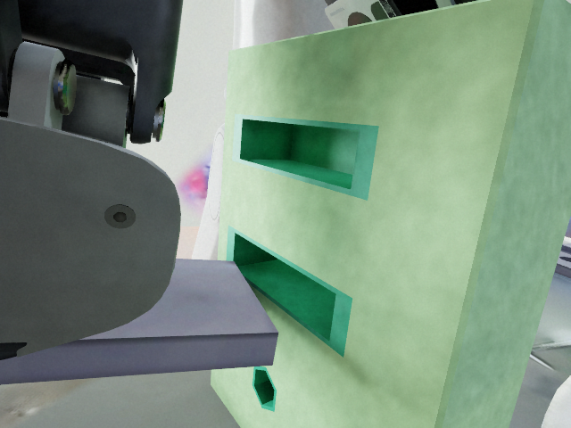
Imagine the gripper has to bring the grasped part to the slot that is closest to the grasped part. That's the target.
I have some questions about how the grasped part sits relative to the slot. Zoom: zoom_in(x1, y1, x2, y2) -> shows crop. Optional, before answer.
zoom_in(140, 108, 460, 428)
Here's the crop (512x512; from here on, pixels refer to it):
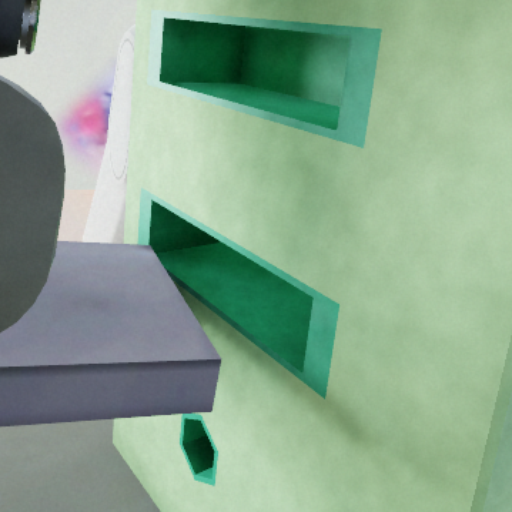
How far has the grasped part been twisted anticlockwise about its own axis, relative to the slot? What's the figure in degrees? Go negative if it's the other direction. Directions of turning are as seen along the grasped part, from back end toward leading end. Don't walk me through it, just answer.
0
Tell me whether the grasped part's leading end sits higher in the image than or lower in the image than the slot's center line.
lower
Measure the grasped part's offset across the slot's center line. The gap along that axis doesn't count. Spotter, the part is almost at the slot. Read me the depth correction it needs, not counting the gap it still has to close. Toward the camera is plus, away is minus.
+4 mm
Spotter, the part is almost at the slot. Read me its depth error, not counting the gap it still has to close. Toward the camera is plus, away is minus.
-4 mm
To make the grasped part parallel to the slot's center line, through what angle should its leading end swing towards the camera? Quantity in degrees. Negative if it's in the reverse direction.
-11
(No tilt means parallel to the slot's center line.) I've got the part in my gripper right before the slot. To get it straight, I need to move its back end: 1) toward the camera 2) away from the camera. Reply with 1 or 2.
1
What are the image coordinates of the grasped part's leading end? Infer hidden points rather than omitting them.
(175, 312)
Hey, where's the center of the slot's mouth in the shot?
(214, 272)
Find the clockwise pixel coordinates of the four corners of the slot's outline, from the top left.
(151, 199), (313, 297), (302, 373), (148, 254)
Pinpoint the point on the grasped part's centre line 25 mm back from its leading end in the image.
(38, 314)
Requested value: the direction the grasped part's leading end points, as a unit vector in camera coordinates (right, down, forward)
[0.92, 0.08, 0.38]
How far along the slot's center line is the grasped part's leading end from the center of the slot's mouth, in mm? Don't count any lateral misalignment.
8 mm
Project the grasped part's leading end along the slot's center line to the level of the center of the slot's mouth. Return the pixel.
(209, 304)
